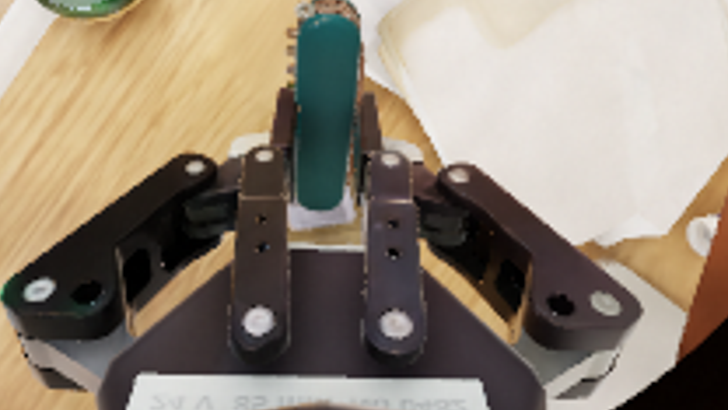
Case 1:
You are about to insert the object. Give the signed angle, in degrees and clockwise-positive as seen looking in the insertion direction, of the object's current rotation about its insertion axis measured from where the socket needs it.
+12.3°
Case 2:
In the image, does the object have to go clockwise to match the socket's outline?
No.
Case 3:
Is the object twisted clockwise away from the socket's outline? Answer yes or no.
Yes
